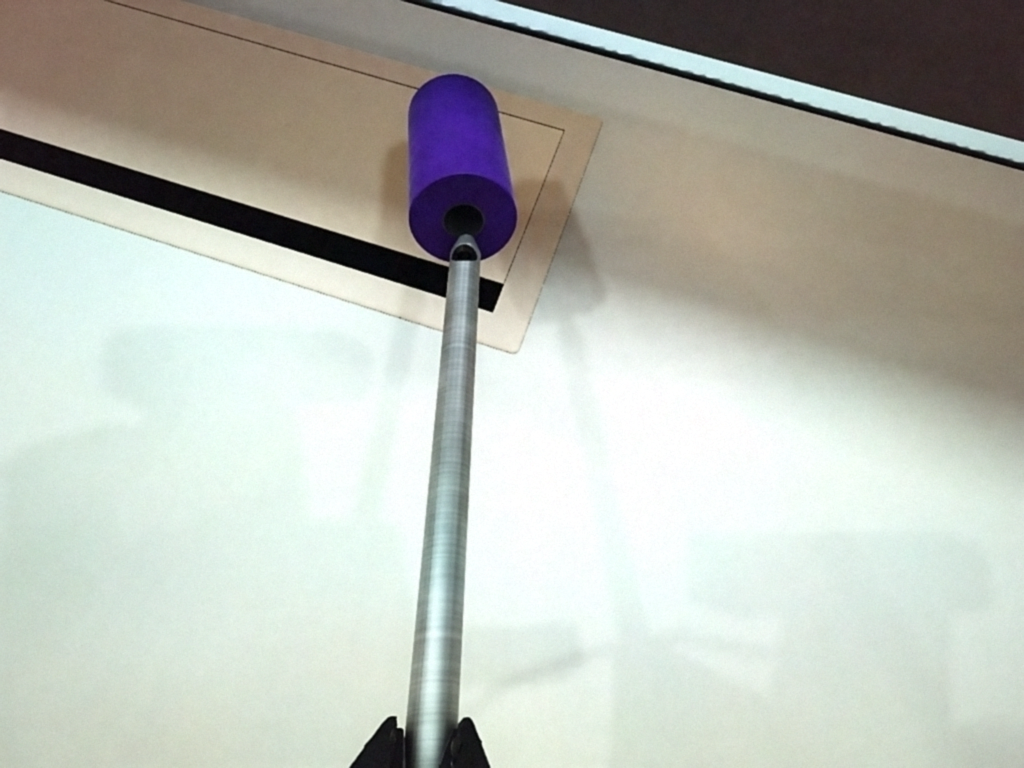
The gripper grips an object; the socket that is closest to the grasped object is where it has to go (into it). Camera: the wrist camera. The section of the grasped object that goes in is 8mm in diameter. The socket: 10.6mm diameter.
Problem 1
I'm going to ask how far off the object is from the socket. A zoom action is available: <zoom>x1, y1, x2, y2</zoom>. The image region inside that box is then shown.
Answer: <zoom>410, 190, 530, 310</zoom>
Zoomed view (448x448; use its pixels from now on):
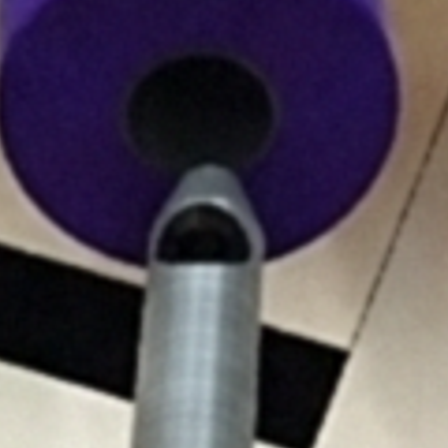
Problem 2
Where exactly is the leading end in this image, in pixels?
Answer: (210, 188)
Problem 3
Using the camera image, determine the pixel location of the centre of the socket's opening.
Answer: (200, 117)
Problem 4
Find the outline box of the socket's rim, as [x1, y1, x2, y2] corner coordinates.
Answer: [127, 54, 272, 176]
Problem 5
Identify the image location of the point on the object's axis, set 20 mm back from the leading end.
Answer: (197, 376)
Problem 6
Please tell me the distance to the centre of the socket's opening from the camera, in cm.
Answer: 18.6 cm
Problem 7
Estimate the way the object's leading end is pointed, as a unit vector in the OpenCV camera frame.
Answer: [0.00, -0.76, 0.65]
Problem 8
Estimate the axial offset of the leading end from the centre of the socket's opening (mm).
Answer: 5.4 mm
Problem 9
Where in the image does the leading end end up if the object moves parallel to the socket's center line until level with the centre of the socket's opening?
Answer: (206, 143)
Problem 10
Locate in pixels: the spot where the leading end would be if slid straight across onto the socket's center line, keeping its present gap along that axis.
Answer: (204, 162)
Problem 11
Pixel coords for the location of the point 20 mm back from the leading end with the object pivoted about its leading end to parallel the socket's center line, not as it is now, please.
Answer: (228, 373)
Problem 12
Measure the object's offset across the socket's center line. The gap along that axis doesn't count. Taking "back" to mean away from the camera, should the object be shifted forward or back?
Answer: forward
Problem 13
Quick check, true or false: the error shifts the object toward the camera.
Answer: False
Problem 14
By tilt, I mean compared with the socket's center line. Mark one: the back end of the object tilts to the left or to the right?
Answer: left
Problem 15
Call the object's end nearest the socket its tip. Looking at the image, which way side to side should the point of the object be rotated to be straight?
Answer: Left
